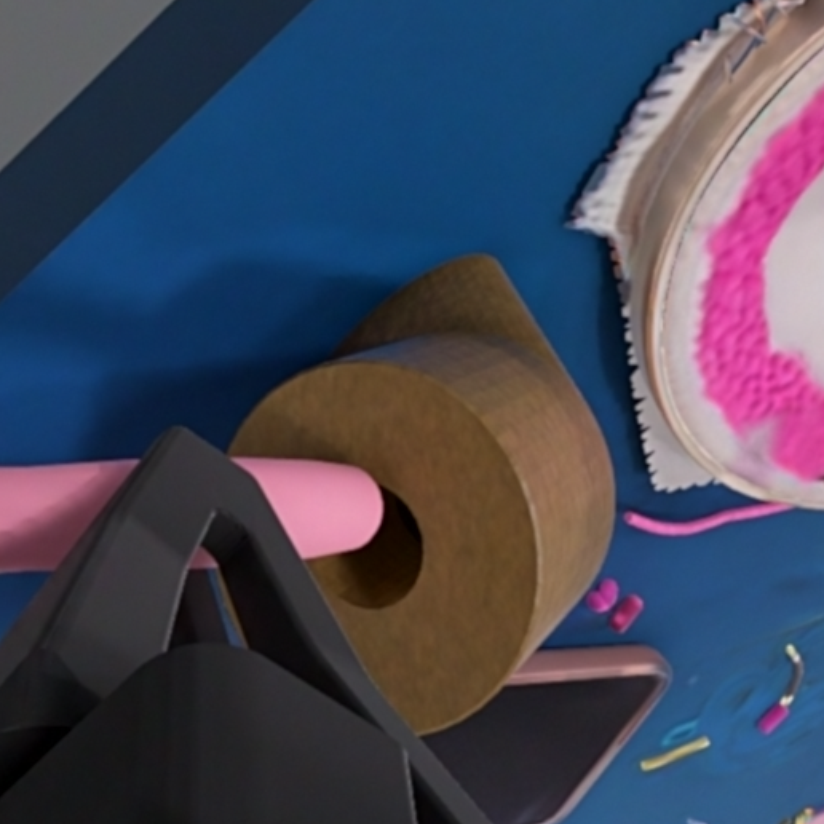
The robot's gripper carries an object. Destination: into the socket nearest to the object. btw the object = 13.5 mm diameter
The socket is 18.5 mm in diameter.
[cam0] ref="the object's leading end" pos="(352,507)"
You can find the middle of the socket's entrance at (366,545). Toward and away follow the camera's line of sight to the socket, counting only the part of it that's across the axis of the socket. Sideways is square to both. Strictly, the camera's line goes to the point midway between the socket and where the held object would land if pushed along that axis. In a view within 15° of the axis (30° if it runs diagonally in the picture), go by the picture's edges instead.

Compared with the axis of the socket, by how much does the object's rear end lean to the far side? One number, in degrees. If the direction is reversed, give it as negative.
3
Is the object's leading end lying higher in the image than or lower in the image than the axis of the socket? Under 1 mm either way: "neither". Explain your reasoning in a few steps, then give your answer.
Leading end at (352,507), socket at (366,545)
Gap along the axis ≈ 3.2 mm
Pushed straight in, it lands at (360,502)
Its miss has a component of 39.7 px toward the top of the picture
Scale that way ≈ 6.92 px/mm
Offset = 39.7 / 6.92 = 5.7 mm
Answer: higher
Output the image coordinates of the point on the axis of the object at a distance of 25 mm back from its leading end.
(254,510)
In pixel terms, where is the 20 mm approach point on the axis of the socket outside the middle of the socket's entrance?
(310,579)
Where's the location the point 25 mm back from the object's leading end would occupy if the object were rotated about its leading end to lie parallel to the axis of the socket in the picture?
(278,547)
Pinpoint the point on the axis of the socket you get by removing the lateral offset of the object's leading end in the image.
(358,550)
